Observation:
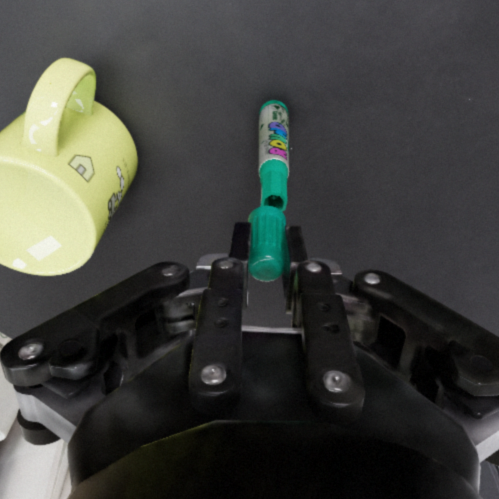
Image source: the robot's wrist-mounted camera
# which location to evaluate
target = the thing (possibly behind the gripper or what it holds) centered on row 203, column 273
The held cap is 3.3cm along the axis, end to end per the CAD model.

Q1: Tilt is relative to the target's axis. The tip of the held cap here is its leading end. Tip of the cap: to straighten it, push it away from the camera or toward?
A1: Away
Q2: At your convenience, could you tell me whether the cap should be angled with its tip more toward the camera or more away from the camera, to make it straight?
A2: Away
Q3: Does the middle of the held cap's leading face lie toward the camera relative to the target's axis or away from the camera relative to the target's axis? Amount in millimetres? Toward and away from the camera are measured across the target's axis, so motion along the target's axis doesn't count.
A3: away, 0.5 mm
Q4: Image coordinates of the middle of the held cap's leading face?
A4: x=266, y=221
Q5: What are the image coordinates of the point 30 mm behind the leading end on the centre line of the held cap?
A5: x=265, y=266
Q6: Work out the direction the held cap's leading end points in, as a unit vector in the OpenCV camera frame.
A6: [0.05, -0.66, 0.75]
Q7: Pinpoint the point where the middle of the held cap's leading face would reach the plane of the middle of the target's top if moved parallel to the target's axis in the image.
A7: x=266, y=204
